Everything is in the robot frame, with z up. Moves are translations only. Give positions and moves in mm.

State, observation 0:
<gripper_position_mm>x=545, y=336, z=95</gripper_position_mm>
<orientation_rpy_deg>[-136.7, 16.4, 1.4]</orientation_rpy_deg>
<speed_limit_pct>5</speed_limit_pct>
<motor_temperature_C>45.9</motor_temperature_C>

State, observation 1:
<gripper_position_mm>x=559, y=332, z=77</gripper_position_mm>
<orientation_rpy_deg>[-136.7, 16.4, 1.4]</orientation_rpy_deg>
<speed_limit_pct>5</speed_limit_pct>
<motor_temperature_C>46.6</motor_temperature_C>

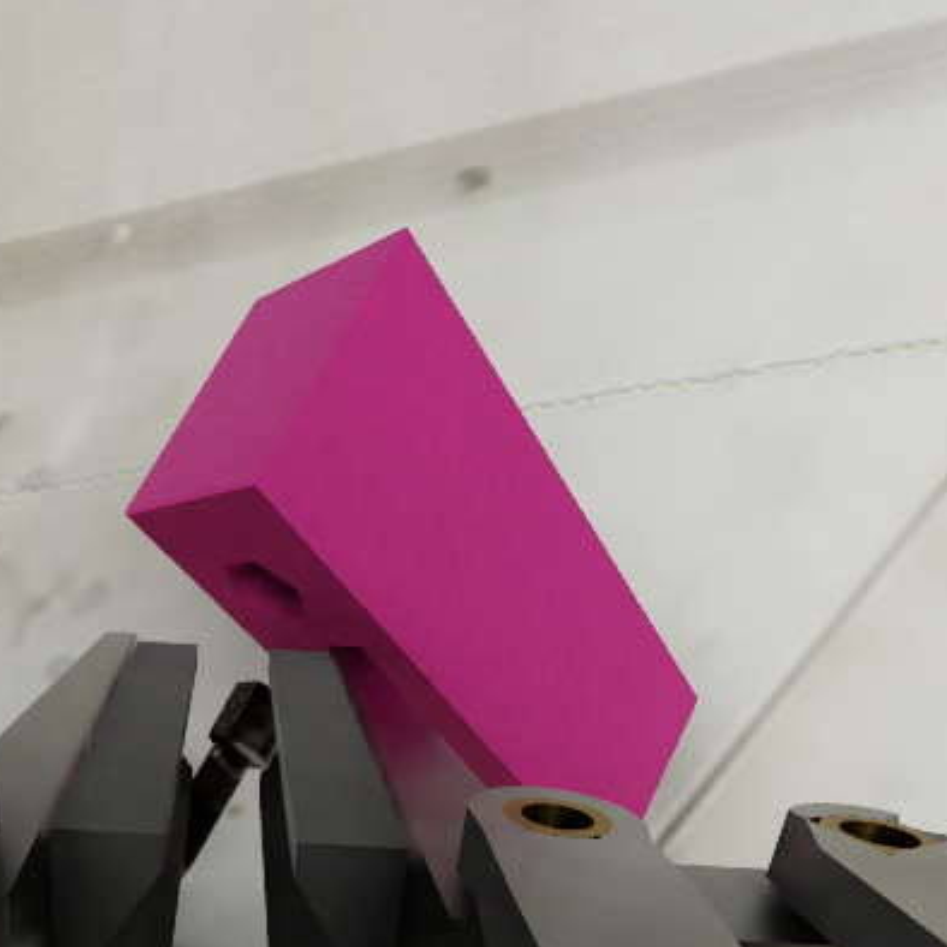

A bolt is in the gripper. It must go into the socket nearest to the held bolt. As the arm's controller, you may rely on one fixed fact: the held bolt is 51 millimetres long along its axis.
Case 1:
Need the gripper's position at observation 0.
x=545, y=336, z=95
